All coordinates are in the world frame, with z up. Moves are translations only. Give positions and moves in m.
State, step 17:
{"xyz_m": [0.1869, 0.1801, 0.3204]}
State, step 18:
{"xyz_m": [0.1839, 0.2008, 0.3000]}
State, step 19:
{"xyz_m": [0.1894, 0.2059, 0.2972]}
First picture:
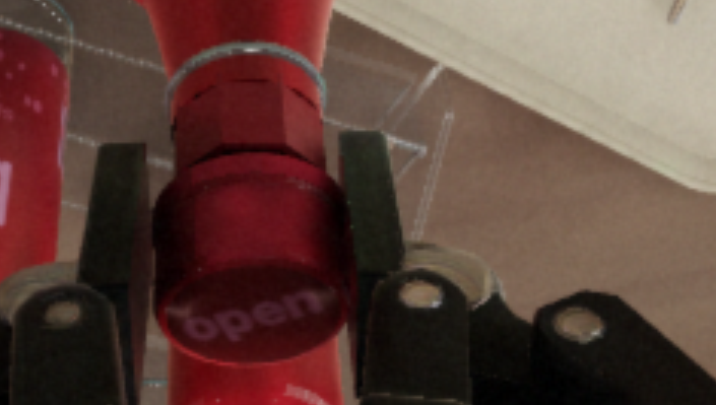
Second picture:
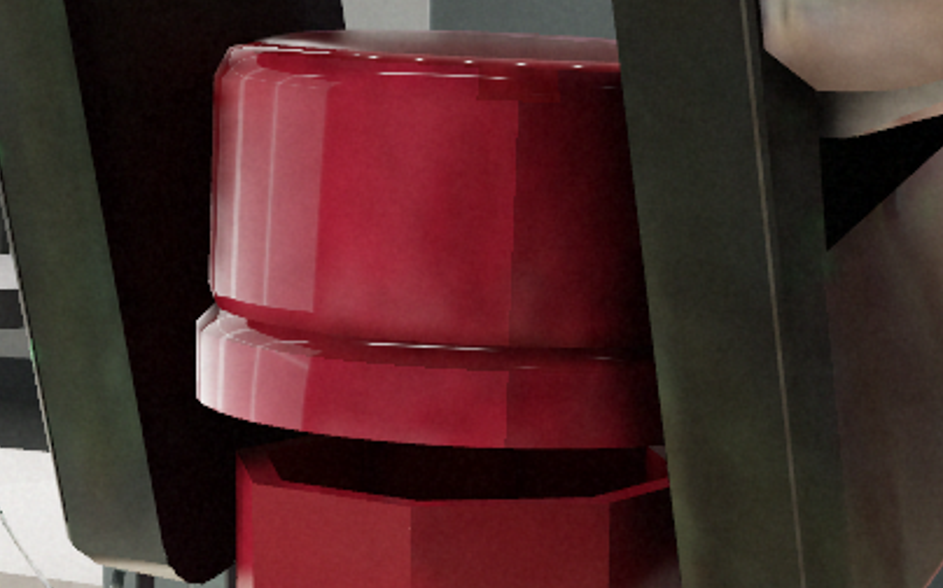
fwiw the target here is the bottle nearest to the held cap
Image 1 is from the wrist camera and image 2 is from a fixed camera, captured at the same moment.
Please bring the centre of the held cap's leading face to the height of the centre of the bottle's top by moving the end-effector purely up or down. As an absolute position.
[0.1894, 0.2059, 0.2943]
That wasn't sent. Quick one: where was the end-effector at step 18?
[0.1839, 0.2008, 0.3000]
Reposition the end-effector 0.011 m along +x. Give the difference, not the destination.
[0.0110, 0.0000, 0.0000]
